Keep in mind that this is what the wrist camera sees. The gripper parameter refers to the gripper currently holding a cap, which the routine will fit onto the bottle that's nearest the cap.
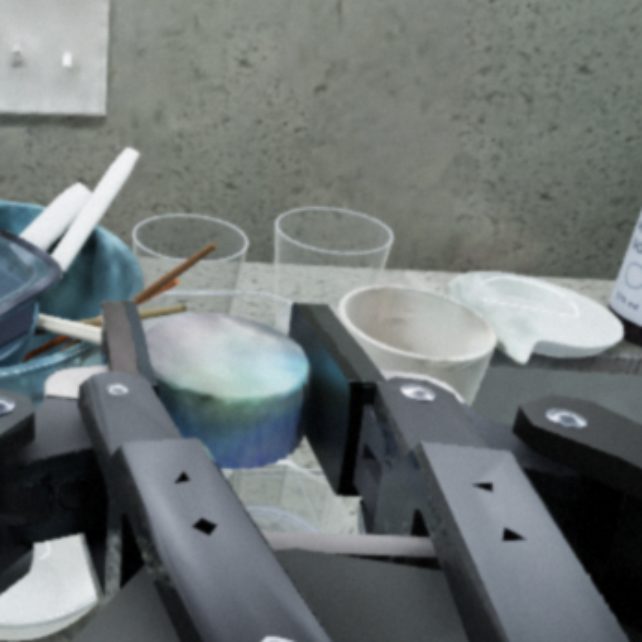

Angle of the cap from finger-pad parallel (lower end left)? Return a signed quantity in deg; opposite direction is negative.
1
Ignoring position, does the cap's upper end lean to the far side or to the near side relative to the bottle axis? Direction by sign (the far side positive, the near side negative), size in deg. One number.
3
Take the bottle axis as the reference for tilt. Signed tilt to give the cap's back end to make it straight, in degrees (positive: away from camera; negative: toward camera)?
-3°
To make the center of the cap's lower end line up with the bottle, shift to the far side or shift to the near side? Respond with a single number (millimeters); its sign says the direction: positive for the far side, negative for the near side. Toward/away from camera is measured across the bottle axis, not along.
-2.2
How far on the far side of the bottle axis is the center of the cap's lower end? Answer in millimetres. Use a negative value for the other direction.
2.2
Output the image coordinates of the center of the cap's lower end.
(216, 416)
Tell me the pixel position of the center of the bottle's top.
(279, 504)
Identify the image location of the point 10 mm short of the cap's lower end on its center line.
(221, 374)
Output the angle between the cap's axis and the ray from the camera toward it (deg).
56°
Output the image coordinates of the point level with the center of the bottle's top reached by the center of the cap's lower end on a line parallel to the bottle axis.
(208, 481)
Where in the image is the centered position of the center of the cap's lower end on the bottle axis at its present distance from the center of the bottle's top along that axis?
(290, 438)
